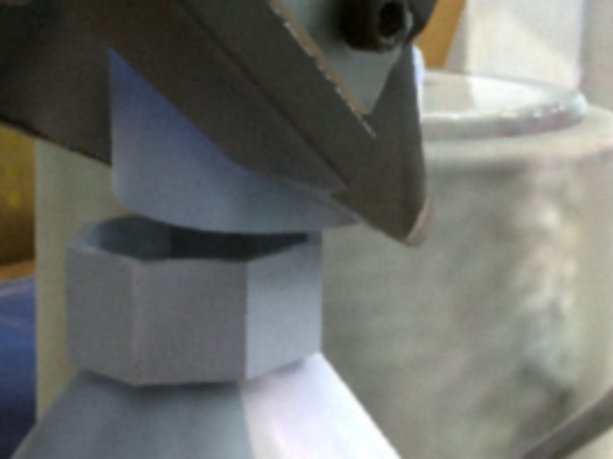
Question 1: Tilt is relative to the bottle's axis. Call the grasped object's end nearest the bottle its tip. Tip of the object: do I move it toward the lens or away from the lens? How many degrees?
Toward the lens, 7.2°
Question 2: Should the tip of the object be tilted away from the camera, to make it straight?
No
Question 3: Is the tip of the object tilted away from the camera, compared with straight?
Yes
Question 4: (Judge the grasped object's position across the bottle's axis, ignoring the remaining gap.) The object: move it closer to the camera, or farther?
Closer
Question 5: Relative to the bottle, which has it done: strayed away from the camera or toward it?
away
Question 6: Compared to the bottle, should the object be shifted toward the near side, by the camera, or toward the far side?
Toward the near side, 2 mm.
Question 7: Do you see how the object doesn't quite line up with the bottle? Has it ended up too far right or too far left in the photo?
It's ended up too far right.
